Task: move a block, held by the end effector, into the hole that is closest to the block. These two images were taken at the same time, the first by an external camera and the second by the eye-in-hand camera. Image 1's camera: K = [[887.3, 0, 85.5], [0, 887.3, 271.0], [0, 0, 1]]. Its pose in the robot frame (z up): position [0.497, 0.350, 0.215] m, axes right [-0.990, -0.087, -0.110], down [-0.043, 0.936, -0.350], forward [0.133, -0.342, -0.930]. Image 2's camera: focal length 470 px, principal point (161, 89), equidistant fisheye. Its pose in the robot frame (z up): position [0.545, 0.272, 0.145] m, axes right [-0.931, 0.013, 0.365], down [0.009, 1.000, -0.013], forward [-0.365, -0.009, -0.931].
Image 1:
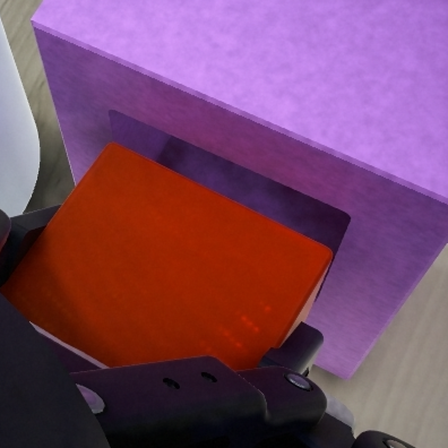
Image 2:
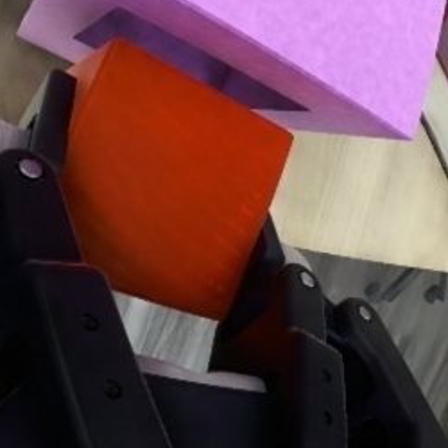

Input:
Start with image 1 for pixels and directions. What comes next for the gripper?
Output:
Swing the block's tail end 3° right and 6° to the far side, pivoting on its leading end. Move the block 1.9 mm left and 1.9 mm to the near side. Then slide it straight in.
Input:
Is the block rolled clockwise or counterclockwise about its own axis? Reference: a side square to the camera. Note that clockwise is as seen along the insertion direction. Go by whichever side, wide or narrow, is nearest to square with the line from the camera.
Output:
counterclockwise
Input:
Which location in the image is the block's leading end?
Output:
(211, 247)
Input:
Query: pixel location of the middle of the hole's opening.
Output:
(220, 213)
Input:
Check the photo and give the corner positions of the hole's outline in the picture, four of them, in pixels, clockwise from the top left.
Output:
(107, 106), (352, 215), (315, 304), (124, 212)
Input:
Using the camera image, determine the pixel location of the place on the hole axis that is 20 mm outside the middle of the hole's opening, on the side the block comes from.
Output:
(179, 286)
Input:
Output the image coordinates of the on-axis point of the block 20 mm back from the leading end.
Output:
(167, 315)
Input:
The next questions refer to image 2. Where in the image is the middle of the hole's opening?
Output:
(178, 69)
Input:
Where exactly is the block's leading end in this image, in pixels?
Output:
(169, 96)
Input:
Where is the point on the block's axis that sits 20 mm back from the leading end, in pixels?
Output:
(142, 163)
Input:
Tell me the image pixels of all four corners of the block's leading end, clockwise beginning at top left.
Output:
(66, 68), (119, 30), (298, 131), (200, 136)
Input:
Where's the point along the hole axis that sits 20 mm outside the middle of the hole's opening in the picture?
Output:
(149, 137)
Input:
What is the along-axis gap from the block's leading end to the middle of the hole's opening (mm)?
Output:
7.4
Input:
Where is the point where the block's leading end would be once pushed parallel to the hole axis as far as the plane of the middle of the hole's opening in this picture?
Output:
(179, 72)
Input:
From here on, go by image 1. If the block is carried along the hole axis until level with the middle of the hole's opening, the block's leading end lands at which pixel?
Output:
(226, 220)
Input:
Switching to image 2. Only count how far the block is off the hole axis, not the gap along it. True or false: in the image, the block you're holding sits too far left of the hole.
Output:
False
